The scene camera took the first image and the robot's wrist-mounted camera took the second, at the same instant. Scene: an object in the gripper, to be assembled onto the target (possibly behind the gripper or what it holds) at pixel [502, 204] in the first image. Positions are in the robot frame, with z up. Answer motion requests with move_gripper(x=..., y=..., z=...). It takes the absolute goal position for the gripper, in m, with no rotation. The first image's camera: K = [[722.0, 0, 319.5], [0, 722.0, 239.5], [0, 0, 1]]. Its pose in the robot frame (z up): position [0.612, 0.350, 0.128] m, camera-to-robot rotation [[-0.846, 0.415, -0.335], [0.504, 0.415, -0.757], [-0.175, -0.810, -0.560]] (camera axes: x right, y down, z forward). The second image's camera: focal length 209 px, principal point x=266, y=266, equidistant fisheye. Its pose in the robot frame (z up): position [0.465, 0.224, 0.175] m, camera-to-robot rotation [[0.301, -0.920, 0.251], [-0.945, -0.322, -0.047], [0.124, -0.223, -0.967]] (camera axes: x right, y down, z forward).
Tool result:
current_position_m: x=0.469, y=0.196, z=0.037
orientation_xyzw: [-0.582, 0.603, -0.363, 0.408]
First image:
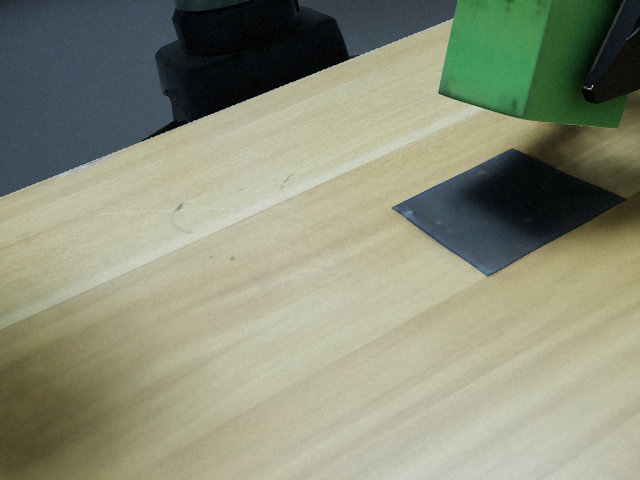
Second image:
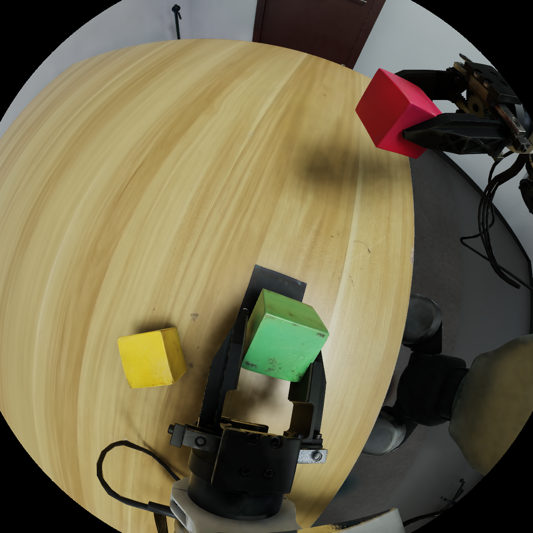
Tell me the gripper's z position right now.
0.037
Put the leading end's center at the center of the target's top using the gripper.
move_gripper(x=0.483, y=0.200, z=0.012)
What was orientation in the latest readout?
[-0.582, 0.603, -0.363, 0.408]
